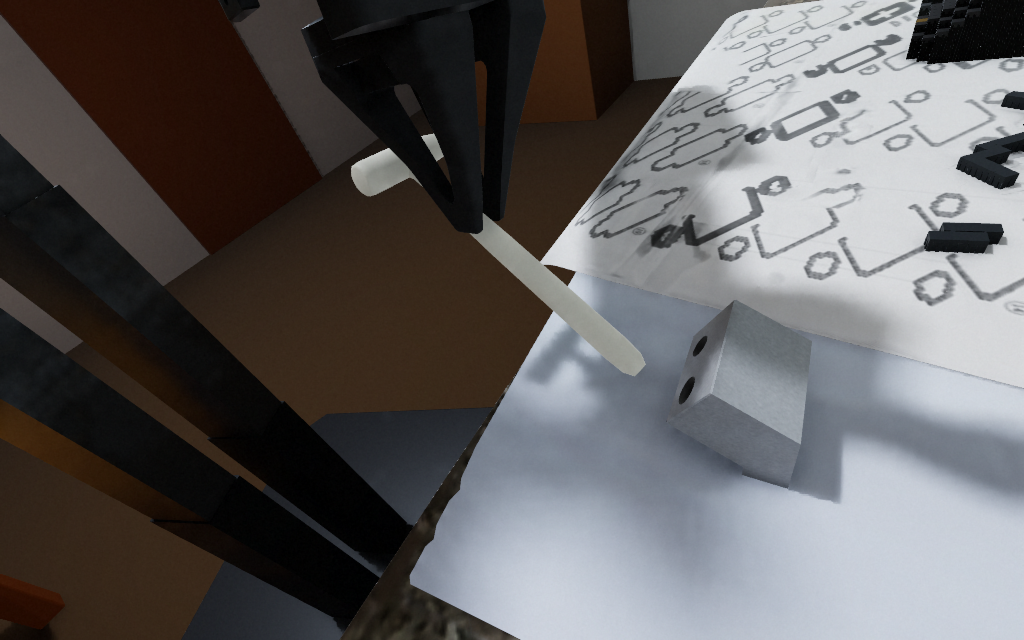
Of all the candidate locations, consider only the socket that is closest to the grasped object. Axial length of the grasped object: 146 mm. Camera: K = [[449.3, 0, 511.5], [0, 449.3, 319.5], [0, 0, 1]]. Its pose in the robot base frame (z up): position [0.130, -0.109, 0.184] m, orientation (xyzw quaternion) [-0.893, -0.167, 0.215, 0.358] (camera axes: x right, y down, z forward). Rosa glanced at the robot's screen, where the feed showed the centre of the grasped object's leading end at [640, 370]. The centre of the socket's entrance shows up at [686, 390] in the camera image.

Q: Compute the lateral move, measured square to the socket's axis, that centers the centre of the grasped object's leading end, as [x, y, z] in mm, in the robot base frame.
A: [0.3, 2.2, 0.5]
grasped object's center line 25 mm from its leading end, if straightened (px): [583, 337]
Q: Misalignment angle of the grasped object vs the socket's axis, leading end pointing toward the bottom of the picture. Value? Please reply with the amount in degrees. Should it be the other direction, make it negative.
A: 12
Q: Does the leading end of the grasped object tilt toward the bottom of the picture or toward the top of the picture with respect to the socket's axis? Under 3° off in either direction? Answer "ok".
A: down
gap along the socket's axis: 19.1 mm
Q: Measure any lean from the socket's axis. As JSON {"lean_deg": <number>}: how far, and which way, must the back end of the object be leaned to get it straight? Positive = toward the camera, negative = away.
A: {"lean_deg": 9}
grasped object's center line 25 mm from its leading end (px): [591, 326]
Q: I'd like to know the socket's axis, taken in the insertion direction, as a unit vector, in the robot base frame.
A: [0.85, 0.00, -0.53]
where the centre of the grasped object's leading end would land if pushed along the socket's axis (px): [684, 395]
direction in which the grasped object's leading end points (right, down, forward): [0.71, 0.67, -0.22]
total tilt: 15°
